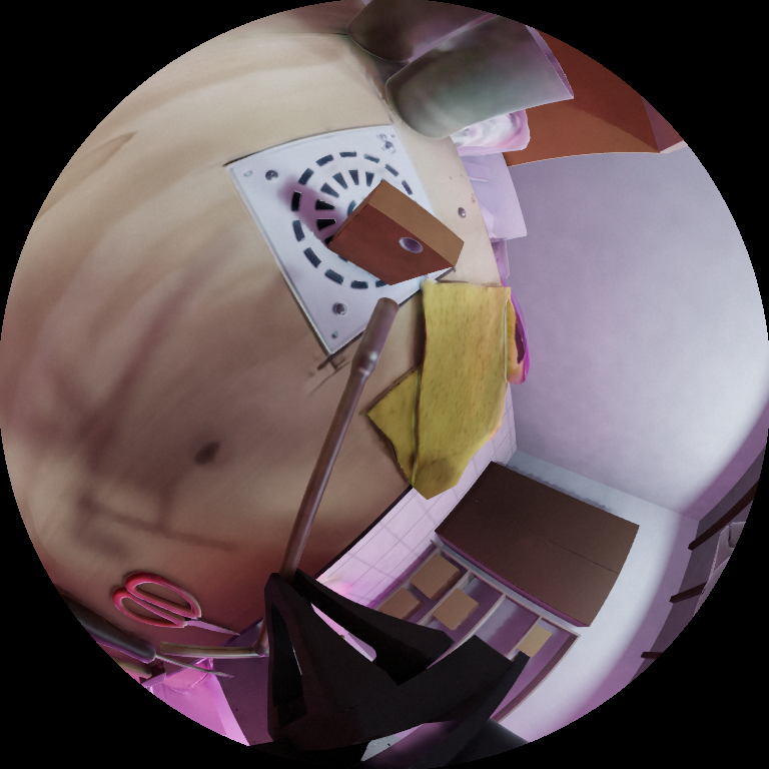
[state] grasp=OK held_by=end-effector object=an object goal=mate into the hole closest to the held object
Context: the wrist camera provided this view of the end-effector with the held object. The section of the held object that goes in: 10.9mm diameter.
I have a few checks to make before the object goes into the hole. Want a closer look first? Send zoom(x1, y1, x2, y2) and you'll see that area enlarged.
zoom(330, 220, 490, 380)
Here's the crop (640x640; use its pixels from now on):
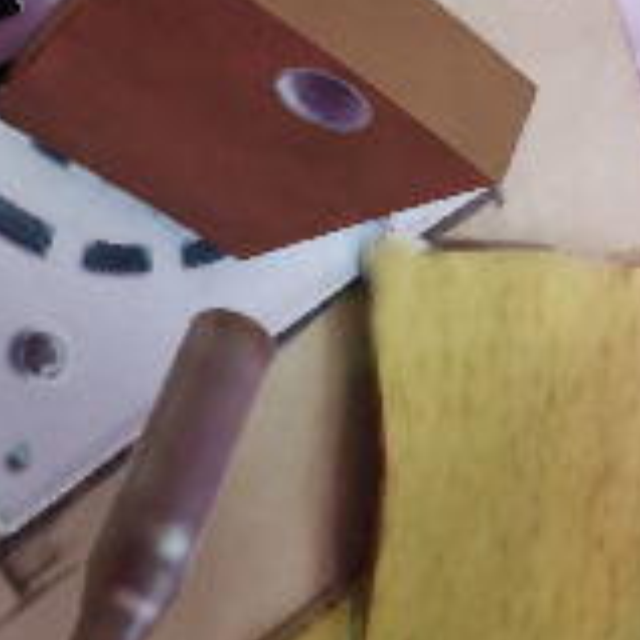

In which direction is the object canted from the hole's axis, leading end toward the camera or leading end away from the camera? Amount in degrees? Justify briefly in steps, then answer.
If it were straight, the object would be seen about 72° from end-on
It's seen about 62° from end-on
Its rear end leans 72 - 62 = 10° toward the camera, so its leading end points away from the camera
So: Away, 10 deg

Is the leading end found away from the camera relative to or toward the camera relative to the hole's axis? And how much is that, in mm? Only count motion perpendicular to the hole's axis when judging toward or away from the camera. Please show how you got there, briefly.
Leading end at [235, 330], hole at [322, 99]
Gap along the axis ≈ 34.6 mm
Pushed straight in, it lands at [338, 108]
Its miss has a component of 1.3 px away from the camera
Scale that way ≈ 3.87 px/mm
Offset = 1.3 / 3.87 = 0.3 mm
So: Away, 0.3 mm

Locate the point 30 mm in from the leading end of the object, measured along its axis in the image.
[143, 552]

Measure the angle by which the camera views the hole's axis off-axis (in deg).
58 deg

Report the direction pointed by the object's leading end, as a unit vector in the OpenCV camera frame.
[0.35, -0.92, 0.19]

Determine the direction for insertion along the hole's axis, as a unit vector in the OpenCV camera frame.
[0.39, -0.92, 0.03]
